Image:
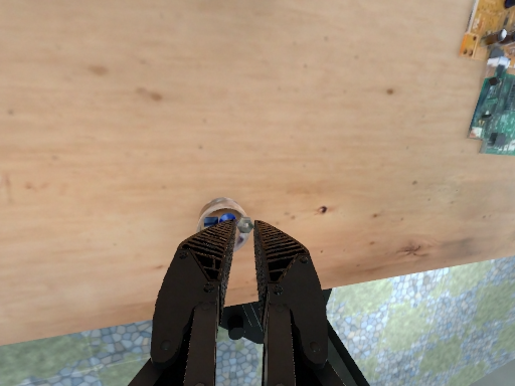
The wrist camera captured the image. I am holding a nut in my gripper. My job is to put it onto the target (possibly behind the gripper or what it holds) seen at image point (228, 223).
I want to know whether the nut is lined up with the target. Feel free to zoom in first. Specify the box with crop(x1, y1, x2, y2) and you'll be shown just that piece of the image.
crop(180, 150, 290, 260)
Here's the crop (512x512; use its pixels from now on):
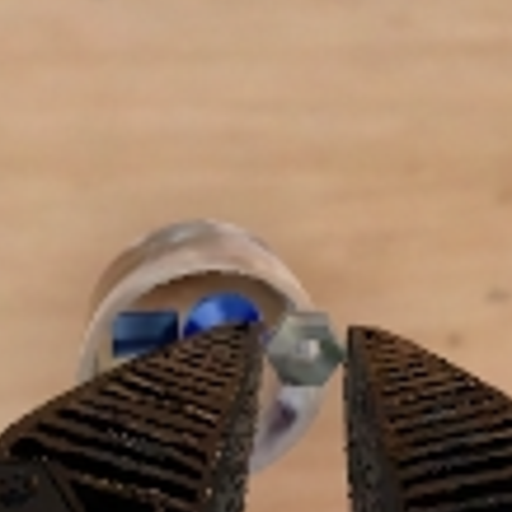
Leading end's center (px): (305, 341)
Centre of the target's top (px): (224, 341)
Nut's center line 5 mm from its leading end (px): (304, 355)
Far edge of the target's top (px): (236, 378)
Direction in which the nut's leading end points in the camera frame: [-0.04, -0.31, 0.95]
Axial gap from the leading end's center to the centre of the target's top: 20.4 mm
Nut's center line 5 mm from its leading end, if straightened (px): (310, 353)
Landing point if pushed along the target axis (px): (287, 298)
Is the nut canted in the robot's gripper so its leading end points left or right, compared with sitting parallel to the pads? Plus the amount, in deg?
Unclear from this view: probably between 21° left and 15° right. A closer look or another angle would help.
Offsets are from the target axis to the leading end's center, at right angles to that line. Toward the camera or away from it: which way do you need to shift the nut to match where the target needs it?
Away
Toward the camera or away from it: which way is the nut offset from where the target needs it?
Toward
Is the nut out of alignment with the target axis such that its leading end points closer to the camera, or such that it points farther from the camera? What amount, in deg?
Unclear from this view: probably between 25° closer and 13° farther. A closer look or another angle would help.
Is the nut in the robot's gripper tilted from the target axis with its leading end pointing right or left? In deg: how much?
Hard to tell from this view: somewhere between 1° left and 38° right. I'd look again from closer, or from another side.
